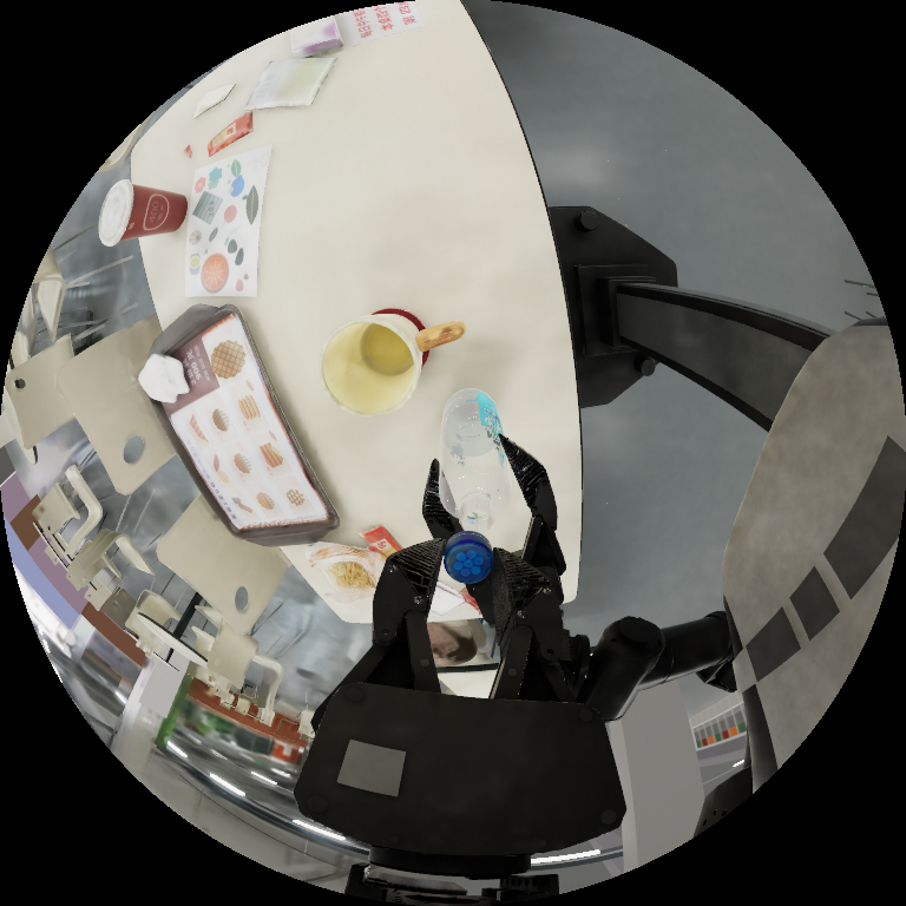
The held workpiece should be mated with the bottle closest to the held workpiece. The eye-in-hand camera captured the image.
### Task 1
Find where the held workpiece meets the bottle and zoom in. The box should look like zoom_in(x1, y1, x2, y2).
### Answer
zoom_in(410, 500, 530, 620)
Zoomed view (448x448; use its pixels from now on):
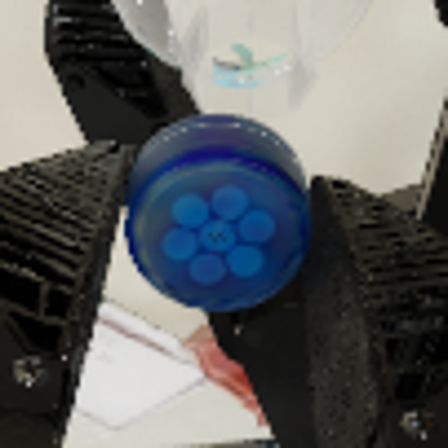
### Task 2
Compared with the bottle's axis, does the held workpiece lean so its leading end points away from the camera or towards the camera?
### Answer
away
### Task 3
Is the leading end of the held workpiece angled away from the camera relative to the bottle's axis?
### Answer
yes
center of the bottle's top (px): (250, 81)
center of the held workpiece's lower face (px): (217, 194)
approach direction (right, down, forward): [0.02, -0.52, 0.86]
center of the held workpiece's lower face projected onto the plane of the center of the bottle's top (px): (215, 80)
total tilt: 25°
